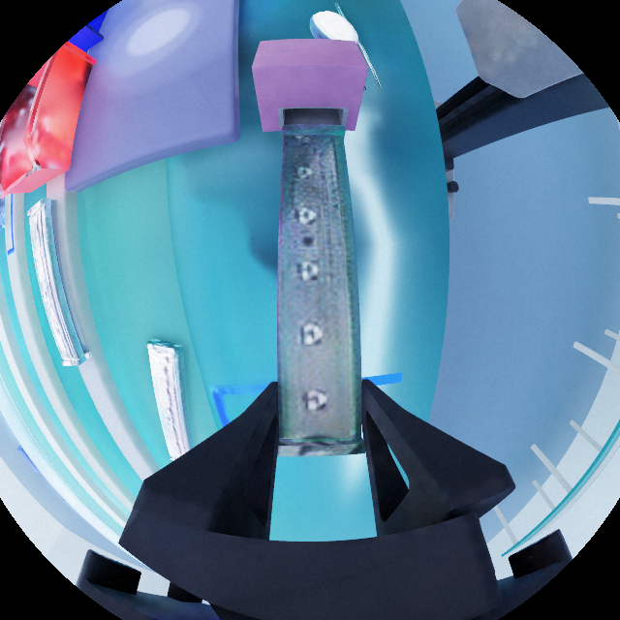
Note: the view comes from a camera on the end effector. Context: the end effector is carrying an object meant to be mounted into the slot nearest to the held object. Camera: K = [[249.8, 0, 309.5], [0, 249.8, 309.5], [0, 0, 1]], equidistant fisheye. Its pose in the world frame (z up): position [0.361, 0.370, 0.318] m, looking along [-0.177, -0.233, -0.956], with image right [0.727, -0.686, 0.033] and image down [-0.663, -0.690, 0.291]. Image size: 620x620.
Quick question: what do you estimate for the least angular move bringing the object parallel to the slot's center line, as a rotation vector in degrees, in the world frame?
[1, 0, 1]
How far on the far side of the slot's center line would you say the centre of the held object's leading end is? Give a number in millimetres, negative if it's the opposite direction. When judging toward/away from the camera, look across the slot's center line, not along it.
-2.8
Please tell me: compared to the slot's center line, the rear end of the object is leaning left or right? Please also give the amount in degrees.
Left, 1°
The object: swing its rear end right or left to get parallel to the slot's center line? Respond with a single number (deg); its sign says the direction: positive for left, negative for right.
-1
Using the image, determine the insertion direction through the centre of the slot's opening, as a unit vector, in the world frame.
[0.60, 0.67, -0.44]
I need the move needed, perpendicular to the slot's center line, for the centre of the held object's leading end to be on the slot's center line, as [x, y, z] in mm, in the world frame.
[-0.4, -1.3, -2.5]
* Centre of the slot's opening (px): (313, 116)
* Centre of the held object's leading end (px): (313, 131)
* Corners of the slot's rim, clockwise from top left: (282, 109), (343, 109), (341, 125), (284, 126)
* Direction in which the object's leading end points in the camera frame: [-0.01, -0.99, 0.16]
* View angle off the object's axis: 40°
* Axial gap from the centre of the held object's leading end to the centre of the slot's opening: 21.1 mm
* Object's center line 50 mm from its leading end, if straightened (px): (317, 188)
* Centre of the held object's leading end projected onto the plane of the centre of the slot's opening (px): (312, 114)
